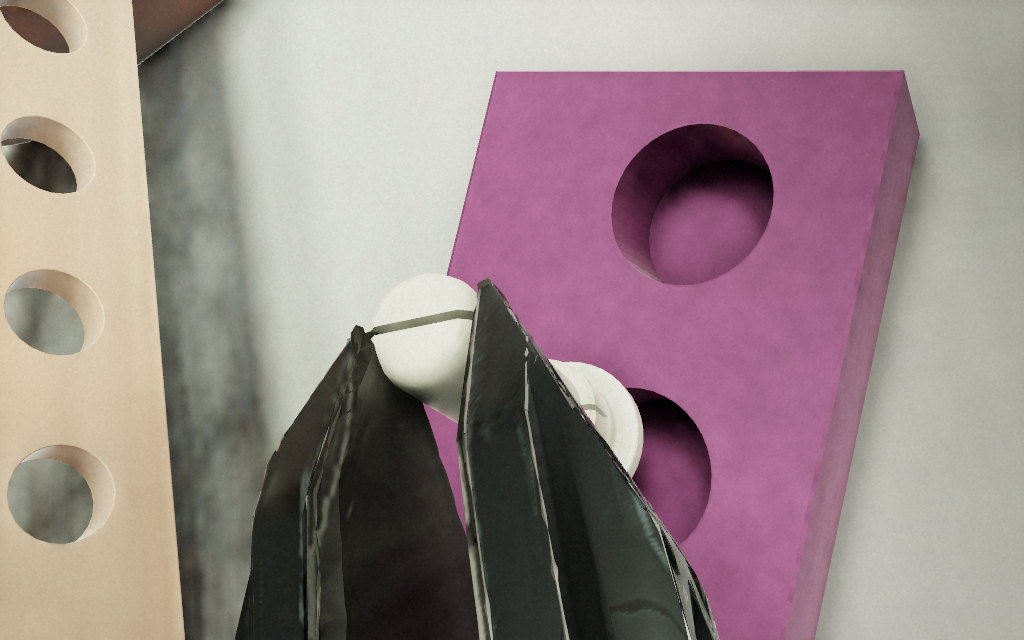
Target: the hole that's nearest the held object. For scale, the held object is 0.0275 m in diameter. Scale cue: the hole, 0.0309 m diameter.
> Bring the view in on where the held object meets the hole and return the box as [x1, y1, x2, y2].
[320, 50, 910, 640]
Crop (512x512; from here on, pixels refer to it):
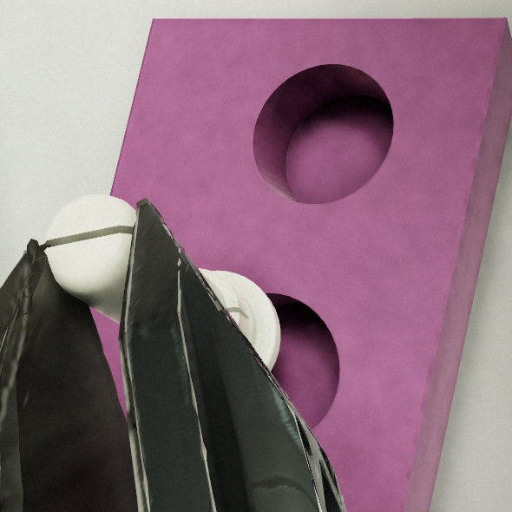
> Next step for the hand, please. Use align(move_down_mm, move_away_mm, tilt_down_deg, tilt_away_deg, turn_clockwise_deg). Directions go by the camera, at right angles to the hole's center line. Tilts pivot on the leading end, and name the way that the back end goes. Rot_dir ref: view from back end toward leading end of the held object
align(4.7, -9.0, 12, 6, 0)
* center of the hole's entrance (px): (267, 366)
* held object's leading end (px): (218, 340)
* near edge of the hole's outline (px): (339, 373)
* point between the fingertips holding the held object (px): (97, 231)
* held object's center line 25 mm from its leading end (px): (173, 305)
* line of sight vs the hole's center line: 23°
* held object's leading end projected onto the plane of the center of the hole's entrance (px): (229, 341)
